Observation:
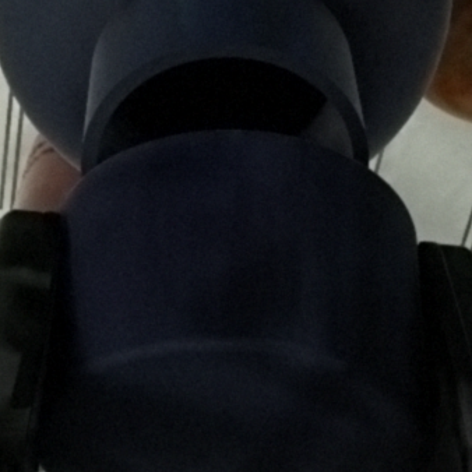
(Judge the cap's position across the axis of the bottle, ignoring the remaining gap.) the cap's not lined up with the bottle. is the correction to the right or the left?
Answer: to the left

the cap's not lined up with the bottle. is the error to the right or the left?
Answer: to the right

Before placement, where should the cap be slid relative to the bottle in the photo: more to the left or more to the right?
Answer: It should be slid more to the left.

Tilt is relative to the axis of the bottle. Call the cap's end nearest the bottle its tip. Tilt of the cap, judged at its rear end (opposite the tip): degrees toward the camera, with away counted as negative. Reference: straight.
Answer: -16°

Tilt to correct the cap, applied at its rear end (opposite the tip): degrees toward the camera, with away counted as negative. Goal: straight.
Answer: 16°

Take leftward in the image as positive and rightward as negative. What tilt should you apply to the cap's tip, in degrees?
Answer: 3°

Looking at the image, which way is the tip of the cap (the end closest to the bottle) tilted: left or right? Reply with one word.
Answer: right

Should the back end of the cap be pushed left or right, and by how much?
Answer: Right, 3°
